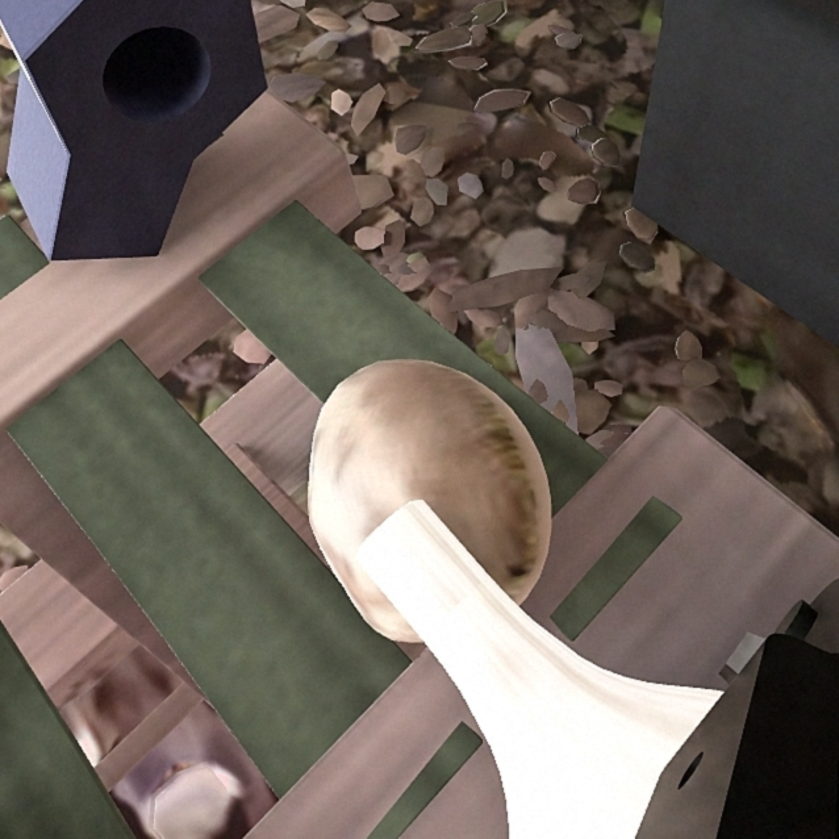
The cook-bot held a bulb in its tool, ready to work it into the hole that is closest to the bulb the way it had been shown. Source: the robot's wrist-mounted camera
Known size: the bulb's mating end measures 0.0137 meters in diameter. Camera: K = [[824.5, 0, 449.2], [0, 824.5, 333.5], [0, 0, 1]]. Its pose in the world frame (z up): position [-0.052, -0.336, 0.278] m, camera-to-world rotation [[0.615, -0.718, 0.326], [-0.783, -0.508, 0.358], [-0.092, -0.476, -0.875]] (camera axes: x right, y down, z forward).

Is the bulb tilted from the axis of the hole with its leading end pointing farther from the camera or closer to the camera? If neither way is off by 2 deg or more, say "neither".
closer
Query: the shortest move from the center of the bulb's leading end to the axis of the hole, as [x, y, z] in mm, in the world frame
[6.3, -2.2, 3.2]
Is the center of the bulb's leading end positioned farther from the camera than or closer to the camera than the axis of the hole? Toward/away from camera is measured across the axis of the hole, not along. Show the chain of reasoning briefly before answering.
Leading end at [386, 525], hole at [158, 76]
Gap along the axis ≈ 90.7 mm
Pushed straight in, it lands at [131, 107]
Its miss has a component of 14.0 px farther from the camera
Scale that way ≈ 4.77 px/mm
Offset = 14.0 / 4.77 = 2.9 mm
Answer: farther
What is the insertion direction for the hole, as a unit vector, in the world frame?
[0.33, 0.94, 0.00]
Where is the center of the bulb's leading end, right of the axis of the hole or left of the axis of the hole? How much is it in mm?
left, 6.9 mm
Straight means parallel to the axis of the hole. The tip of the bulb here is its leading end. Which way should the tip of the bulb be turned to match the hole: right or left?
Right
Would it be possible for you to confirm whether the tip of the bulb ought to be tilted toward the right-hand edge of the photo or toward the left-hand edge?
It ought to be tilted toward the right-hand edge.
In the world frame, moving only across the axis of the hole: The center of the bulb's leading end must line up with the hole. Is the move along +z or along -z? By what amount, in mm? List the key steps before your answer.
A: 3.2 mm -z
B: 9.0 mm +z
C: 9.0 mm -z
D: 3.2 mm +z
Move right ≈ 6.9 mm, along [0.94, -0.33, 0.04]
Move farther from the camera ≈ -2.9 mm, along [0.04, -0.01, -1.00]
z: 6.9 × 0.04 + -2.9 × -1.0 = 3.2 mm
Answer: D
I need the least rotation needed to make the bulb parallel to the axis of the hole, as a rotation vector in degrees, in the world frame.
[-10, 4, -9]
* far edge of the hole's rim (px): [181, 114]
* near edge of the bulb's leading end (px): [383, 520]
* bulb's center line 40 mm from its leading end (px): [608, 783]
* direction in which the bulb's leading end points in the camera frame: [-0.67, -0.70, 0.24]
